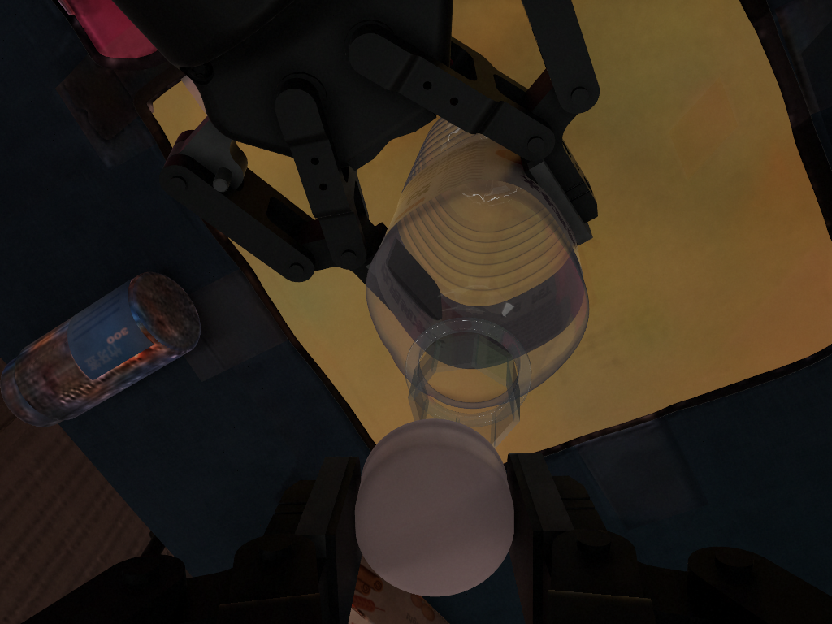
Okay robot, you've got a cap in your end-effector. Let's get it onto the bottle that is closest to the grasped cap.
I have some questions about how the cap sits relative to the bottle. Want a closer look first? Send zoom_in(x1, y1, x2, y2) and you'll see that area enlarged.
zoom_in(280, 250, 610, 580)
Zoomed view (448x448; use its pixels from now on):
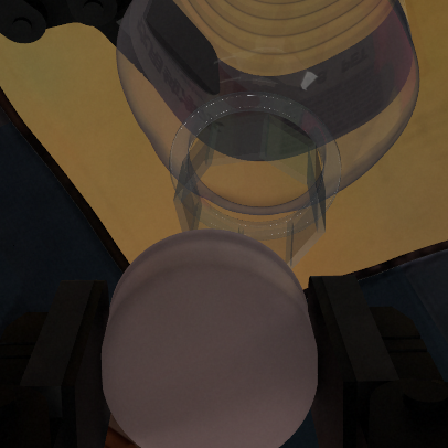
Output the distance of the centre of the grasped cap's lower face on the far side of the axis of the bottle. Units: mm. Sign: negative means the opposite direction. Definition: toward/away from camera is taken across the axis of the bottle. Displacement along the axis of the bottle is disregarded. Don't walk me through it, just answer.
7.9
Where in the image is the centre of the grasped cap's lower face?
(208, 324)
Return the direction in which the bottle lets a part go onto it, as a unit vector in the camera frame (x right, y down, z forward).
[0.13, -0.46, 0.88]
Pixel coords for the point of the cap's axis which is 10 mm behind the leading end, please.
(209, 351)
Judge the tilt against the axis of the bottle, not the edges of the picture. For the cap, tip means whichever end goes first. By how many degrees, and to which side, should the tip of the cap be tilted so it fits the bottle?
4° to the right
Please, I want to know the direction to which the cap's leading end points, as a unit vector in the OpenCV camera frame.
[0.02, -0.18, 0.98]
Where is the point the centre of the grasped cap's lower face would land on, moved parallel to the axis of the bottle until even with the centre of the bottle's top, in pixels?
(221, 249)
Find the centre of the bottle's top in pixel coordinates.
(249, 216)
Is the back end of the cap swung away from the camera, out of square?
No
